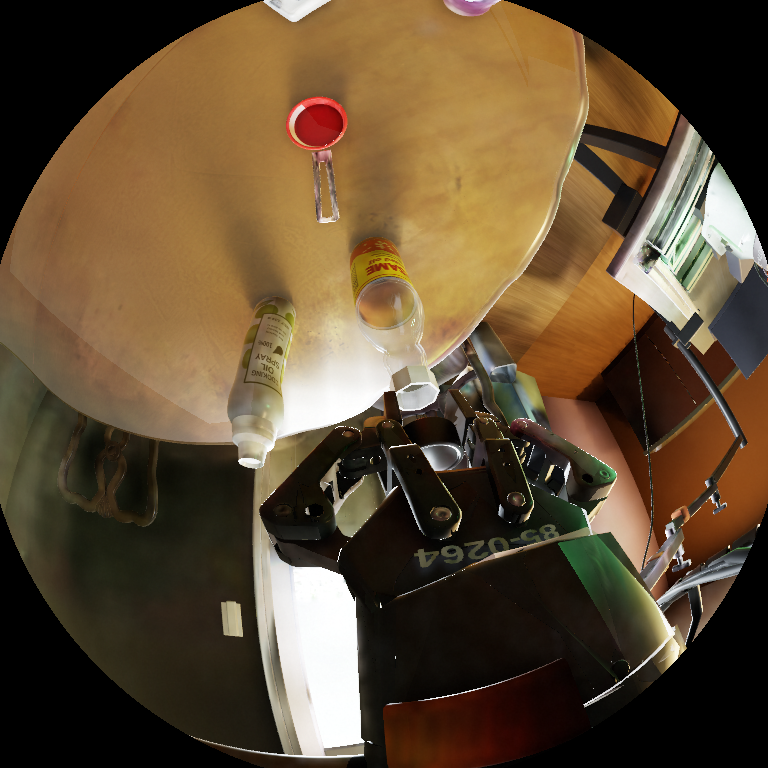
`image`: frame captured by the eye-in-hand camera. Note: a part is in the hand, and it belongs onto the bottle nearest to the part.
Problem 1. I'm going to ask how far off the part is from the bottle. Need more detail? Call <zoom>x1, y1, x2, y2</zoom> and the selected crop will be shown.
<zoom>360, 360, 490, 490</zoom>
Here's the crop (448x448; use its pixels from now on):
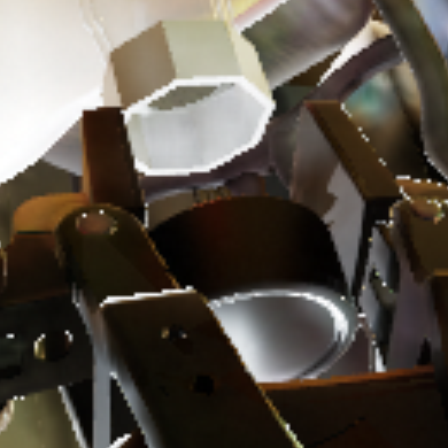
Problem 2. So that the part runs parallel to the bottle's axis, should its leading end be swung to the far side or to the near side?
Near side
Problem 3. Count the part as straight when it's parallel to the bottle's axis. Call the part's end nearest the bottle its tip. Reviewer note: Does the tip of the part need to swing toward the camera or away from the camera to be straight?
The tip needs to swing 9° toward the camera.
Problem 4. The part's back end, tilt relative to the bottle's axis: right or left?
Left
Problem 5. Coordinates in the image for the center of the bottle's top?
(193,128)
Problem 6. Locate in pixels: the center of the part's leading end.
(228,263)
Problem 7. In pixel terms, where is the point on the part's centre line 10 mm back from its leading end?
(238,313)
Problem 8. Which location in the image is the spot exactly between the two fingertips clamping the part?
(206,157)
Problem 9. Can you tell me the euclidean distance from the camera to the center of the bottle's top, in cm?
17.2 cm
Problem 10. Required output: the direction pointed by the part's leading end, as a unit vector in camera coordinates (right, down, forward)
[-0.08, -0.67, 0.74]
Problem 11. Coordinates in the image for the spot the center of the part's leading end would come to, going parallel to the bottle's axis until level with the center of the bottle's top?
(191,126)
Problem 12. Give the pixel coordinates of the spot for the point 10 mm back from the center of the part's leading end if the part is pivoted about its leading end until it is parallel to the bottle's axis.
(242,317)
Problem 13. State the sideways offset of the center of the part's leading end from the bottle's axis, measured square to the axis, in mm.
1 mm
